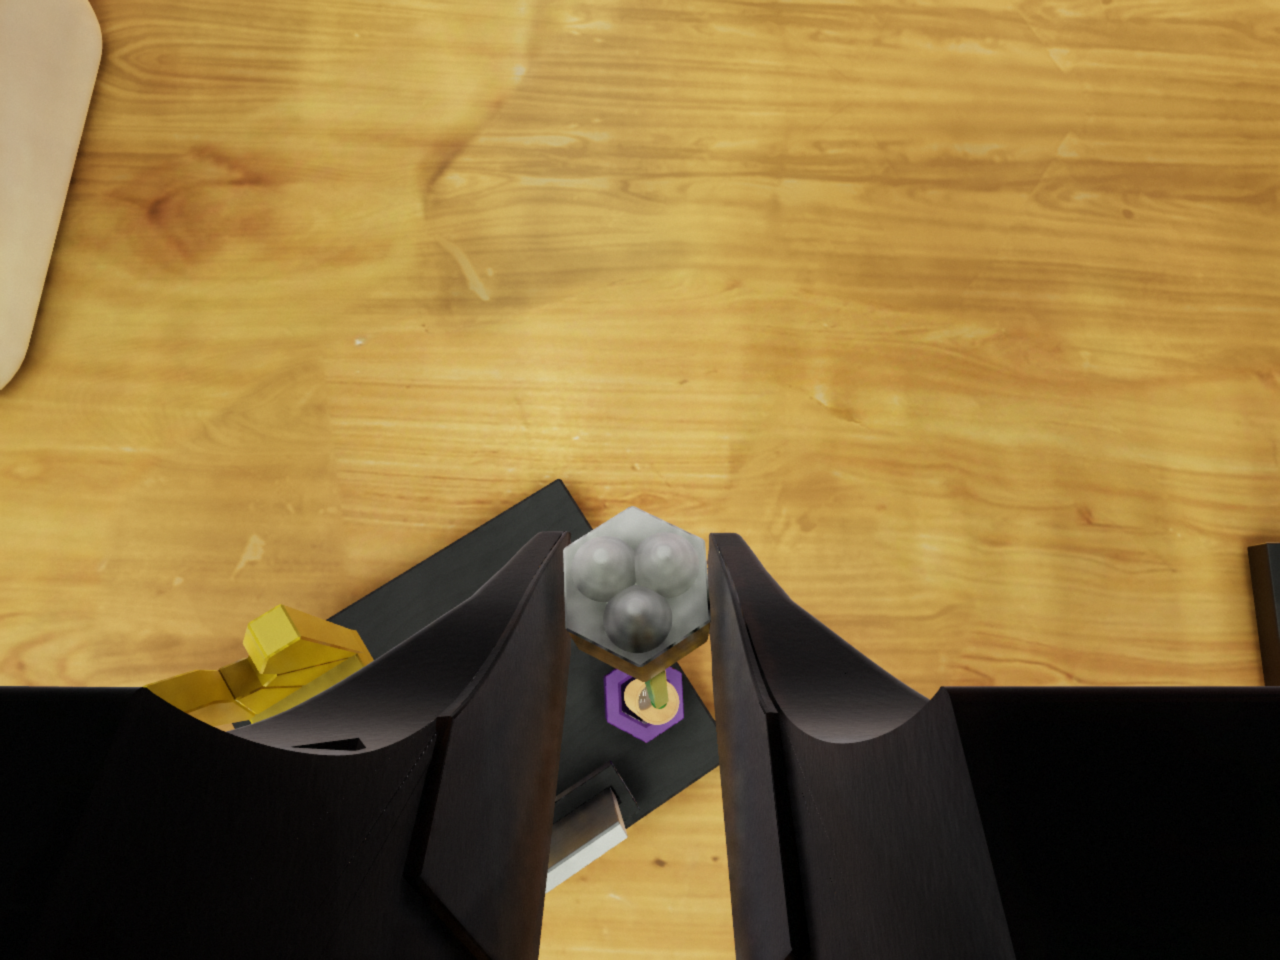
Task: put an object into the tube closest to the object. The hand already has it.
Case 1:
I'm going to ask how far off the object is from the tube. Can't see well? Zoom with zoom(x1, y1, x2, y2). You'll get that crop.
zoom(590, 630, 690, 730)
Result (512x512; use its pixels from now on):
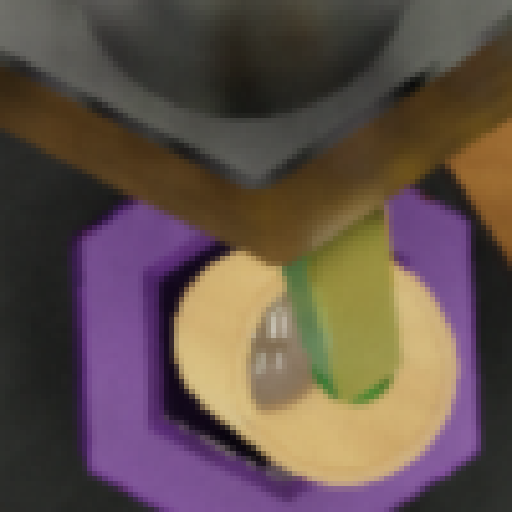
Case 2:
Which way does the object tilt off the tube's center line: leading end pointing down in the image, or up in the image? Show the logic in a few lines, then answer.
Leading end at (355, 365)
50 mm back along its center line: (330, 238)
If it were straight, that would be at (451, 396)
The difference has a component of 157.8 px up in the image
At about 23.81 px/mm, that's 157.8 / 23.81 = 6.6 mm
Its rear end leans asin(6.6 / 50) = 8° that way, so its leading end points down in the image
=> down
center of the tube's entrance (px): (343, 367)
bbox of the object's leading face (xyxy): [315, 324, 396, 406]
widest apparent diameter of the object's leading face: 83 px
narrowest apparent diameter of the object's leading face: 81 px
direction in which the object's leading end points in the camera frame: [0.04, 0.33, 0.94]
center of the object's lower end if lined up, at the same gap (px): (361, 373)
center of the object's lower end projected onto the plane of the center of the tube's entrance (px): (338, 359)
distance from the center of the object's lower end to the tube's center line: 0.5 mm
